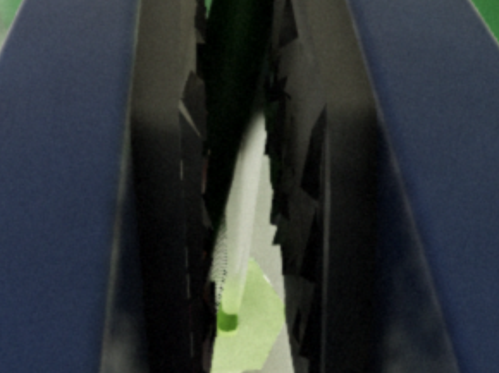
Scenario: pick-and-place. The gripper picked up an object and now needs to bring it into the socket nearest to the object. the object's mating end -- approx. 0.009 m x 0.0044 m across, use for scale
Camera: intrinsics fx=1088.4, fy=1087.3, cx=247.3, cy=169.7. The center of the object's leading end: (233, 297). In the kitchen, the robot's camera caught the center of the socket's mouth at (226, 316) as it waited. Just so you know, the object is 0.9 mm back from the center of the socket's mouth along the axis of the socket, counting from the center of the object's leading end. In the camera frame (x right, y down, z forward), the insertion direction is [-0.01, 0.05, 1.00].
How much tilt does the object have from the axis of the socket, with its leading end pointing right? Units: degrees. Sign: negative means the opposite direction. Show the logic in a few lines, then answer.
Leading end at (233, 297)
50 mm back along its center line: (234, 273)
If it were straight, that would be at (232, 313)
The difference has a component of 2.1 px right
At about 4.88 px/mm, that's 2.1 / 4.88 = 0.4 mm
Its rear end leans asin(0.4 / 50) = 0° that way
So: 0
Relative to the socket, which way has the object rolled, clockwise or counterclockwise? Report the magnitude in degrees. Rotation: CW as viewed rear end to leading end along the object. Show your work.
Across its leading end, its midline runs from (224, 294) to (241, 299)
Matched to the socket, that would run from (224, 297) to (242, 296)
So it's rolled about 17° clockwise
So: Clockwise, 17°
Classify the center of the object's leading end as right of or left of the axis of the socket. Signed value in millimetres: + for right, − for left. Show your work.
Leading end at (233, 297), socket at (226, 316)
Gap along the axis ≈ 0.9 mm
Pushed straight in, it lands at (233, 296)
Its miss has a component of 6.6 px right
Scale that way ≈ 3.98 px/mm
Offset = 6.6 / 3.98 = 1.7 mm
So: 1.7
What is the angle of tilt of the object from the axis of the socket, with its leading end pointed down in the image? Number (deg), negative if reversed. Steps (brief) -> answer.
Leading end at (233, 297)
50 mm back along its center line: (234, 273)
If it were straight, that would be at (232, 313)
The difference has a component of 39.4 px up in the image
At about 4.89 px/mm, that's 39.4 / 4.89 = 8.1 mm
Its rear end leans asin(8.1 / 50) = 9° that way, so its leading end points down in the image
So: 9
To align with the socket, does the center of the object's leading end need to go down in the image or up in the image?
Down
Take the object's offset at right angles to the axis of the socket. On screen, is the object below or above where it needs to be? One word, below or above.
above
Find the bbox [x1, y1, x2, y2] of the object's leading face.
[222, 279, 244, 315]
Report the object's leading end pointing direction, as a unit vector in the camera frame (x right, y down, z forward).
[-0.02, 0.21, 0.98]
